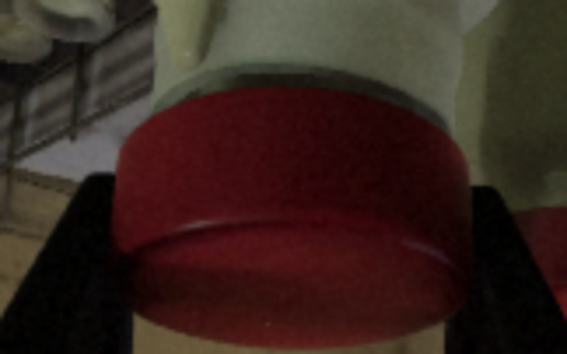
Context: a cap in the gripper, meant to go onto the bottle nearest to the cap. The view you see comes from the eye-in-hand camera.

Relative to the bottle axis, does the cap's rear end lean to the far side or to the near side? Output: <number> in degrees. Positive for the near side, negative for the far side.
+6.8
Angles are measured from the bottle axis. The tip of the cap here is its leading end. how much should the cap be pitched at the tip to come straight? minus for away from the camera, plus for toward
+6.8°
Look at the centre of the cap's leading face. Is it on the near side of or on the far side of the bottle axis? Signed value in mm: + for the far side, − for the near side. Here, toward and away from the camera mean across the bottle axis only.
+1.8
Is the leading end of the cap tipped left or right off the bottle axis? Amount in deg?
3.0° left
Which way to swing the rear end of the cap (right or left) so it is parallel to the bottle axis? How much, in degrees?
3.0° left
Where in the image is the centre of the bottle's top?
[296, 139]
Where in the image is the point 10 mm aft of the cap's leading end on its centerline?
[293, 268]
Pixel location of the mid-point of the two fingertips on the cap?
[294, 205]
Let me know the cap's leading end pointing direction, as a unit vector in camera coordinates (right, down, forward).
[0.00, -0.92, 0.39]
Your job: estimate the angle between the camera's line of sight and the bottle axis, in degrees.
65.7
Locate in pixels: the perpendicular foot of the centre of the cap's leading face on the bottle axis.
[293, 178]
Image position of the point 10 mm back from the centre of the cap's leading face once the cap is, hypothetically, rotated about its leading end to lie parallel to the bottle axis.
[287, 271]
